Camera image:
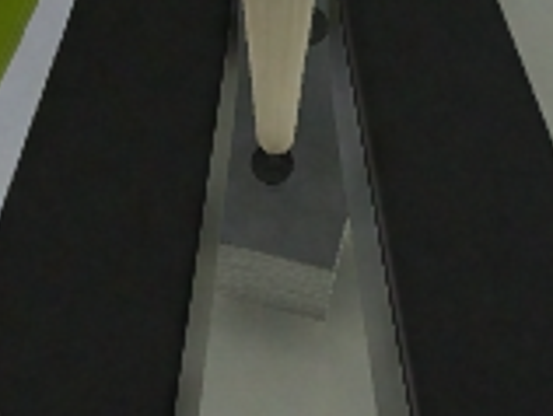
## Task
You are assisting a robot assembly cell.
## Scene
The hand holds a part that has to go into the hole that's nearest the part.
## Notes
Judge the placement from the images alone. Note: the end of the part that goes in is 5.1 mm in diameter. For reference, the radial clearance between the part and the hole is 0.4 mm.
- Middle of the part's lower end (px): [275, 135]
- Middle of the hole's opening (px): [272, 163]
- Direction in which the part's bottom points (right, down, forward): [0.01, 0.24, 0.97]
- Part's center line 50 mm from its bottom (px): [276, 93]

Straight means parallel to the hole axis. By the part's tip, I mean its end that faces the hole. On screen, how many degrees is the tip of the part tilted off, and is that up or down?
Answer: 7.4°, up

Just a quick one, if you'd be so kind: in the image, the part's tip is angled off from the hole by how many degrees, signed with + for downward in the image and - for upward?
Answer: -7.4°

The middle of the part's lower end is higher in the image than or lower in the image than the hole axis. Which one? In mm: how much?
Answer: Higher, 2.8 mm
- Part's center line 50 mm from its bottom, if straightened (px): [280, 38]
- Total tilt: 7.4°
